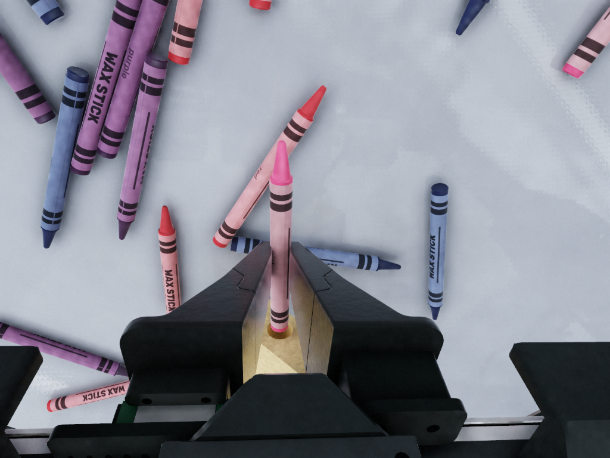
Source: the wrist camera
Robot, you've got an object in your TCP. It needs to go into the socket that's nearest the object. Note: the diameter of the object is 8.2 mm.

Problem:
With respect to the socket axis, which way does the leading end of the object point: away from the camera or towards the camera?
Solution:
Away
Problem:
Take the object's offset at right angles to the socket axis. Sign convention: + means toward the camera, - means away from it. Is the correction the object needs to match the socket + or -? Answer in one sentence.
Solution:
The correction is -.
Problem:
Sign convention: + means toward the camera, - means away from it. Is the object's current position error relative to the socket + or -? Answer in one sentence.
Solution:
The error is +.
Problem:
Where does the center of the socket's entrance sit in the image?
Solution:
[280, 329]
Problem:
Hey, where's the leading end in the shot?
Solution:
[279, 326]
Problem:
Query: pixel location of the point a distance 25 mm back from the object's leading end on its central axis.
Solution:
[280, 288]
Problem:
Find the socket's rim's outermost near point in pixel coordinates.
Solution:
[279, 339]
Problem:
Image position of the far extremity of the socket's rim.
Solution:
[280, 319]
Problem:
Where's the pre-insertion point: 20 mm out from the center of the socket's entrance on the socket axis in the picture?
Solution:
[280, 298]
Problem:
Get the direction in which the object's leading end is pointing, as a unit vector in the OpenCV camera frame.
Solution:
[-0.05, 0.80, 0.60]
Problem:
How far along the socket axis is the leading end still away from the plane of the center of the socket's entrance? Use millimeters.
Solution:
7.1 mm
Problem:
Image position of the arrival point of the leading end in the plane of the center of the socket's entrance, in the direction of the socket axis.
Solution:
[279, 336]
